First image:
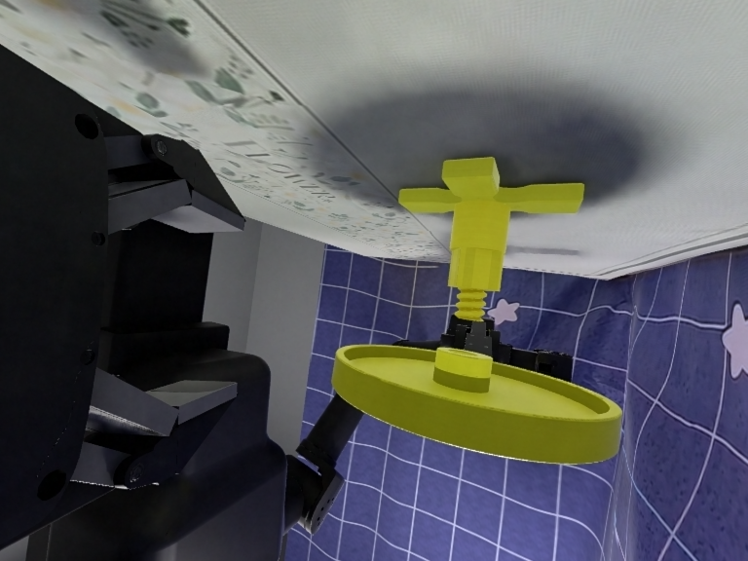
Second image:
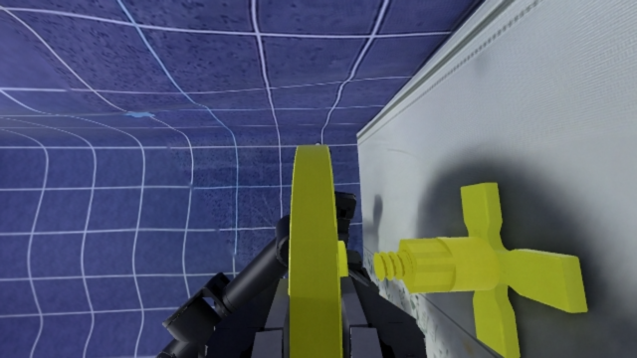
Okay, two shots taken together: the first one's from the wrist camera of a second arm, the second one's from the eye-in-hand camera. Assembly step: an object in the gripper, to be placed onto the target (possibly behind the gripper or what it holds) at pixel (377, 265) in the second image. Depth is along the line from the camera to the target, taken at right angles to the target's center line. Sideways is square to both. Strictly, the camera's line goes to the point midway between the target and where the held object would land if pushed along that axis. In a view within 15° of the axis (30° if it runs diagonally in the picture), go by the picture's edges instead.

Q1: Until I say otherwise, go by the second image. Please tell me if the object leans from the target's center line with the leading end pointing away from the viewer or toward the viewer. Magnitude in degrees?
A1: 3 deg toward

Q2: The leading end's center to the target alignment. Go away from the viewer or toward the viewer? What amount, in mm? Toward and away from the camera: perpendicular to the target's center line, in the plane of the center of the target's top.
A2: 2.6 mm toward
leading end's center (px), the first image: [464, 352]
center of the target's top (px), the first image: [470, 319]
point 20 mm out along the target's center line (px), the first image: [466, 345]
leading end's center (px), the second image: [344, 267]
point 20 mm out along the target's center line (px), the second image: [352, 266]
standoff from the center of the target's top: 25.9 mm
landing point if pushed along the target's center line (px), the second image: [376, 266]
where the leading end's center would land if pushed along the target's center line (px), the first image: [468, 319]

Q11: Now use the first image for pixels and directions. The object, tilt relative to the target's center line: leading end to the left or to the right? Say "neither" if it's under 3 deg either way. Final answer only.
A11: neither
